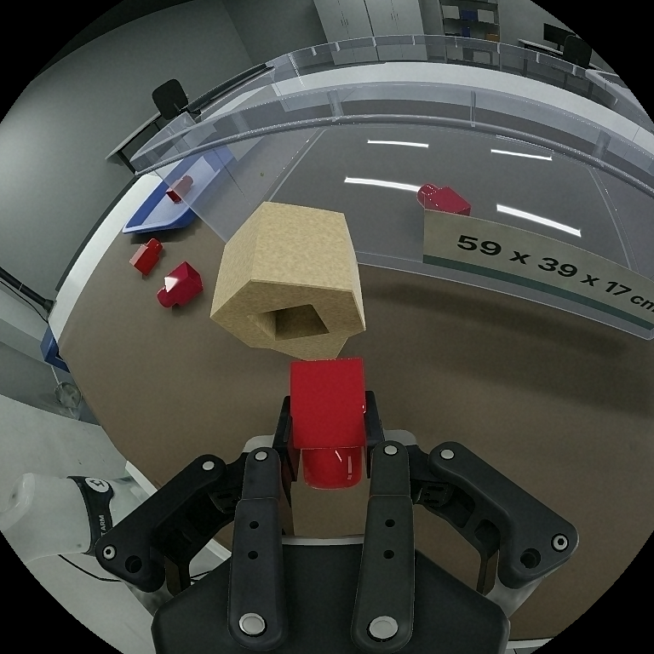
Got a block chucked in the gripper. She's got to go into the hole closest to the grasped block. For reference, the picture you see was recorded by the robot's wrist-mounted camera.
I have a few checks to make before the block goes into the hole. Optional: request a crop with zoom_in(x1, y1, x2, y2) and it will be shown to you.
zoom_in(200, 160, 520, 480)
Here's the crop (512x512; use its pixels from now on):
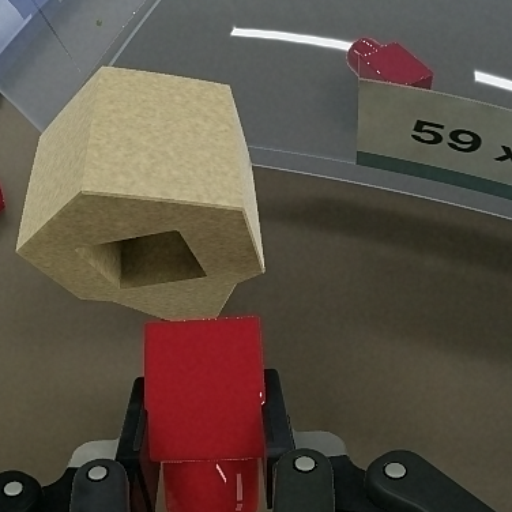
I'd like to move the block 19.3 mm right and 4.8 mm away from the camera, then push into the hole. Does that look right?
Not yet. That move goes the wrong way. Twist the block 10° counterclockwise, as seen from its tail end. Move the block 19.3 mm left and 4.8 mm away from the camera. Then guide it straight in.
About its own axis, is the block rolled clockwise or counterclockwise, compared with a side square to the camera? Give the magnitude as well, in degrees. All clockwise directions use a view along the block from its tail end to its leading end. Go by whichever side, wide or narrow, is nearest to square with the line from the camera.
4° counterclockwise
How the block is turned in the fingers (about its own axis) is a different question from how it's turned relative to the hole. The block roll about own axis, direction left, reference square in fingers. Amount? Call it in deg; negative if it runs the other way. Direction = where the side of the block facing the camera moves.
0
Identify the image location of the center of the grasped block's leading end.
(205, 334)
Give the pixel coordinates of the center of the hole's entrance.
(144, 263)
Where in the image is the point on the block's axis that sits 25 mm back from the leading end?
(208, 415)
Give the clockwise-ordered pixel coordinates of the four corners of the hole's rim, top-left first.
(73, 249), (177, 229), (207, 276), (119, 289)
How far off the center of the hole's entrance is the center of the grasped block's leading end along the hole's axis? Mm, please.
26.7 mm
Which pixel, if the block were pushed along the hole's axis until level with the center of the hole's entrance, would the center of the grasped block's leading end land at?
(201, 256)
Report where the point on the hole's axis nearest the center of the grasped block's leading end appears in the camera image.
(143, 339)
